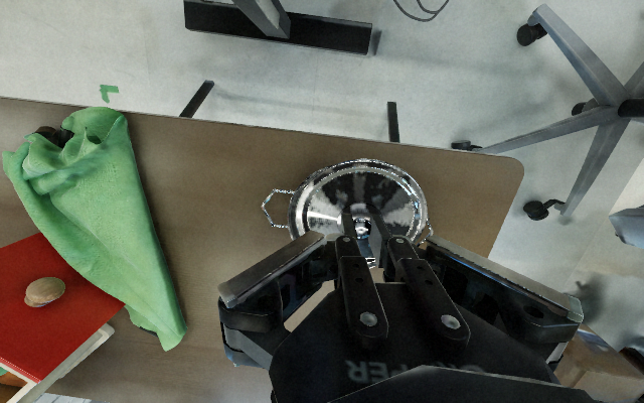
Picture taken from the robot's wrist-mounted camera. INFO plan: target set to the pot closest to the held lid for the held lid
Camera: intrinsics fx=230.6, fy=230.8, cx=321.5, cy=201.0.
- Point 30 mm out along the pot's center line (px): (347, 242)
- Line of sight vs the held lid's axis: 35°
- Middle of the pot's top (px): (346, 223)
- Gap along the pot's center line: 10.0 mm
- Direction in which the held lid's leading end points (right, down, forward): [0.07, -0.51, 0.86]

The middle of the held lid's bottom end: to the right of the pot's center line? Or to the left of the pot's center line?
Right

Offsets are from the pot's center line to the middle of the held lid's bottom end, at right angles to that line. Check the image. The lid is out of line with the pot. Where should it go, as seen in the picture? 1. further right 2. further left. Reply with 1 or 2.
2
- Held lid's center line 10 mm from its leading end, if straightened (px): (360, 225)
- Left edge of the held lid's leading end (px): (297, 225)
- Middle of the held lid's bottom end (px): (359, 219)

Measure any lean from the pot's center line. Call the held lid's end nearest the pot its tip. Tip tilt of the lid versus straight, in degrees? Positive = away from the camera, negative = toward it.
-9°

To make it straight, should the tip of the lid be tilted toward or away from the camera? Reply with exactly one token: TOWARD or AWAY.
AWAY

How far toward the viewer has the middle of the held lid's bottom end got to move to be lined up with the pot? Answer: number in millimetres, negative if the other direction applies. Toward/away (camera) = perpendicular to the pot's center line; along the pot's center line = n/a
-6.6

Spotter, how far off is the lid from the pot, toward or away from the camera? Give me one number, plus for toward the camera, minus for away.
+6.6 mm
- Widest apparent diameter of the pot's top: 122 px
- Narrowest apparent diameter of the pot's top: 109 px
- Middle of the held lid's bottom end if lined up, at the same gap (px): (347, 228)
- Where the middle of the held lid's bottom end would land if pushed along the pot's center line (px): (358, 214)

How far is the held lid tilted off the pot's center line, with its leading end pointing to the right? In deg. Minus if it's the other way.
1
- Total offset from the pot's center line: 12.3 mm
